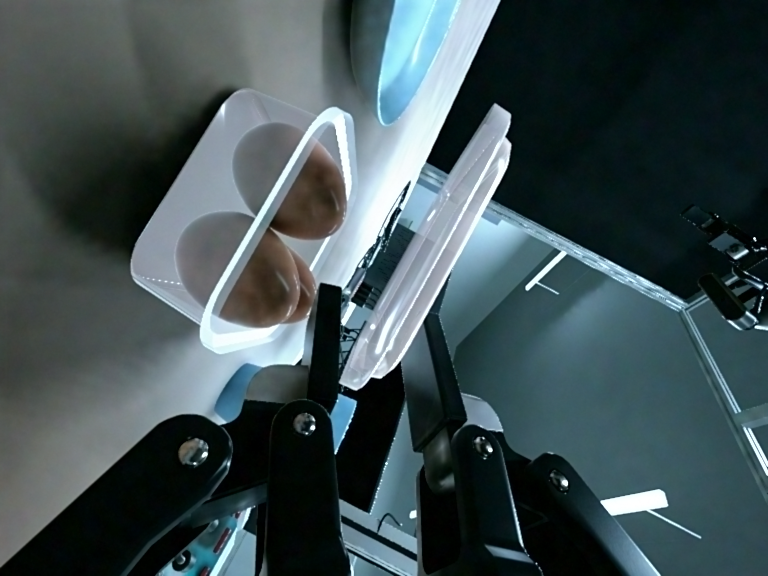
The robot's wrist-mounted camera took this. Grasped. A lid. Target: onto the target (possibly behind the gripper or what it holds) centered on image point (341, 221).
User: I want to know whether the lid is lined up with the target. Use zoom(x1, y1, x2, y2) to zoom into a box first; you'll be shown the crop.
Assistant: zoom(140, 0, 580, 440)
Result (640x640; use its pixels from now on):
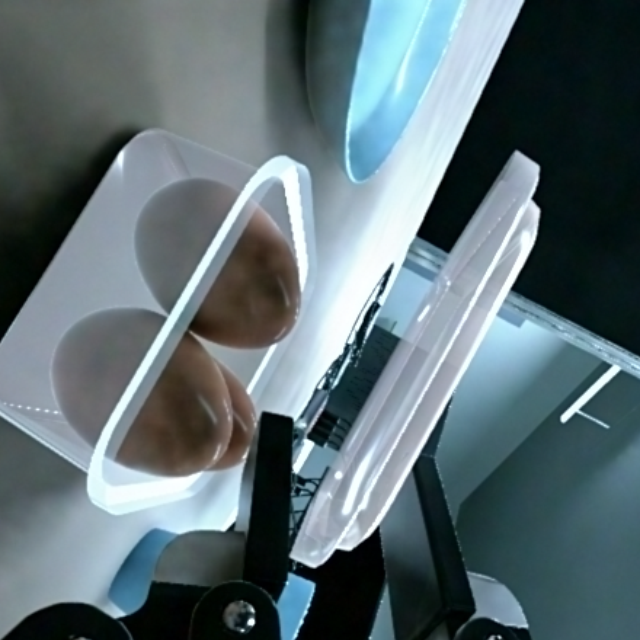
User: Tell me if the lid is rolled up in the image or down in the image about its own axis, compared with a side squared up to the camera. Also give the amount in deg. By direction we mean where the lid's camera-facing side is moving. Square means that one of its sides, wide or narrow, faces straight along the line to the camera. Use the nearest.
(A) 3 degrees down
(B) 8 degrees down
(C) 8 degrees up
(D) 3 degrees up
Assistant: C
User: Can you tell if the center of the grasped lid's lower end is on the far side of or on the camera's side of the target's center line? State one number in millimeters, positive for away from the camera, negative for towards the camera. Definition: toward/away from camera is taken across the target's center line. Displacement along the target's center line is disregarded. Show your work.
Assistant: Leading end at (386, 372), target at (293, 322)
Gap along the axis ≈ 30.9 mm
Pushed straight on, it lands at (291, 322)
Its miss has a component of 1.4 px towards the camera
Scale that way ≈ 0.71 px/mm
Offset = 1.4 / 0.71 = 2.0 mm
=> -2.0
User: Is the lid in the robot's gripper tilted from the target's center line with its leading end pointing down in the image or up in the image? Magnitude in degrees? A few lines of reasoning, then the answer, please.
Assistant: Leading end at (386, 372)
10 mm back along its center line: (416, 388)
If it were straight, that would be at (417, 388)
The difference has a component of 0.9 px down in the image
At about 3.48 px/mm, that's 0.9 / 3.48 = 0.3 mm
Its rear end leans asin(0.3 / 10) = 2° that way, so its leading end points up in the image
=> up, 2 degrees
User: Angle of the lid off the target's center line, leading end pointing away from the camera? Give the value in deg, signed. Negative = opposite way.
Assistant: -1
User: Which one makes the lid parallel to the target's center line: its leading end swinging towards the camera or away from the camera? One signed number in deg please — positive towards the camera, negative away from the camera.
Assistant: -1
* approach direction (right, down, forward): [-0.89, -0.46, 0.00]
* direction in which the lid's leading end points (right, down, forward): [-0.87, -0.48, -0.02]
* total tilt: 2 degrees
